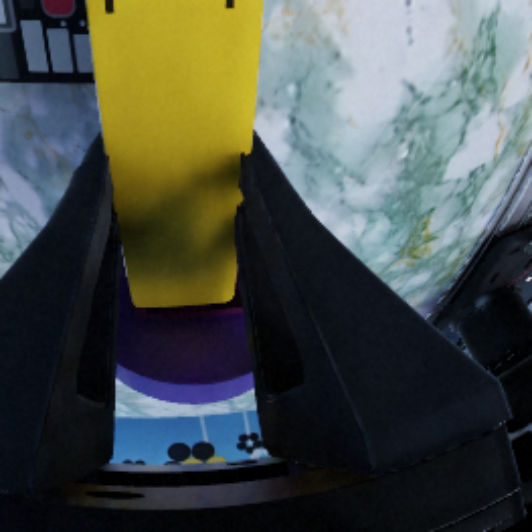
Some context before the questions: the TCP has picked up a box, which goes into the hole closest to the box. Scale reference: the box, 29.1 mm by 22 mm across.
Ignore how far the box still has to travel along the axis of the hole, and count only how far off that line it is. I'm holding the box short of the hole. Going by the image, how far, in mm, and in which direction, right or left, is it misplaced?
3.6 mm, left
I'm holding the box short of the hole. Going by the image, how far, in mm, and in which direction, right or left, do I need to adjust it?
3.6 mm, right
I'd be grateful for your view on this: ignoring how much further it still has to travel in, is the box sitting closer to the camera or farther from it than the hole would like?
closer
